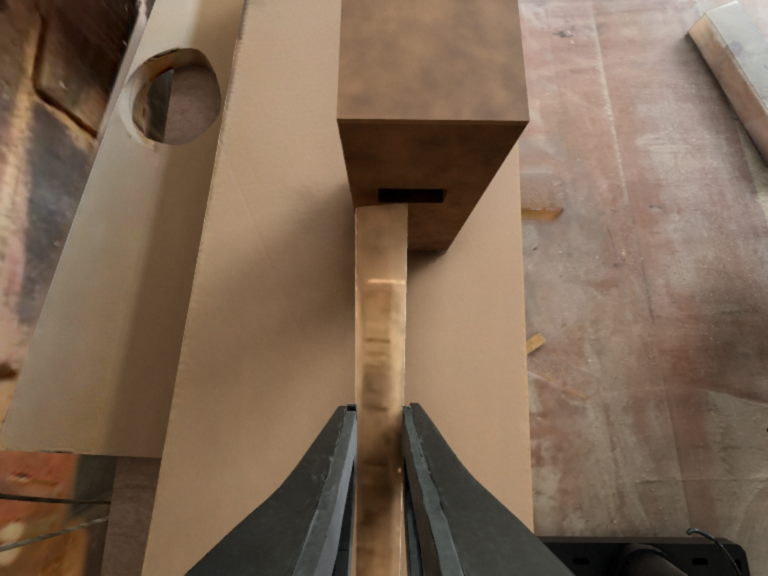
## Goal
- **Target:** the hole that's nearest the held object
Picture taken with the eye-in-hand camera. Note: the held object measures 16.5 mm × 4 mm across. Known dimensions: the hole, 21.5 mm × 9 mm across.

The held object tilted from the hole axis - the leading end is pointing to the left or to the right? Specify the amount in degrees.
0°

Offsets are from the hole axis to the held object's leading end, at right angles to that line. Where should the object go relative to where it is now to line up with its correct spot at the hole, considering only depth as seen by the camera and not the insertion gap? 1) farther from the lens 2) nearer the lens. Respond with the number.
2

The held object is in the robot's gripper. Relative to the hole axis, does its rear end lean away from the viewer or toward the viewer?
Away

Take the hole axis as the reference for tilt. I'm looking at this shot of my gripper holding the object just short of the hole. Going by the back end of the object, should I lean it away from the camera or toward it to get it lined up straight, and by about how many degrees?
Toward the camera, 6°

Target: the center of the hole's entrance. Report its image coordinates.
(411, 196)

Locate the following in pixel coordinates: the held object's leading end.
(382, 204)

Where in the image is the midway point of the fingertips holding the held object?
(379, 421)

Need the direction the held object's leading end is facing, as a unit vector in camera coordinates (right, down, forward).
[-0.01, -1.00, 0.10]

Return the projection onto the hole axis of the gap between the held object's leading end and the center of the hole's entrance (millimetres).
2 mm

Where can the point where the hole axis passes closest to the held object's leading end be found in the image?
(411, 202)

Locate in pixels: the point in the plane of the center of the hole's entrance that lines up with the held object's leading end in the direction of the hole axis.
(382, 198)

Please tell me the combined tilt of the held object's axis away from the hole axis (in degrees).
6°
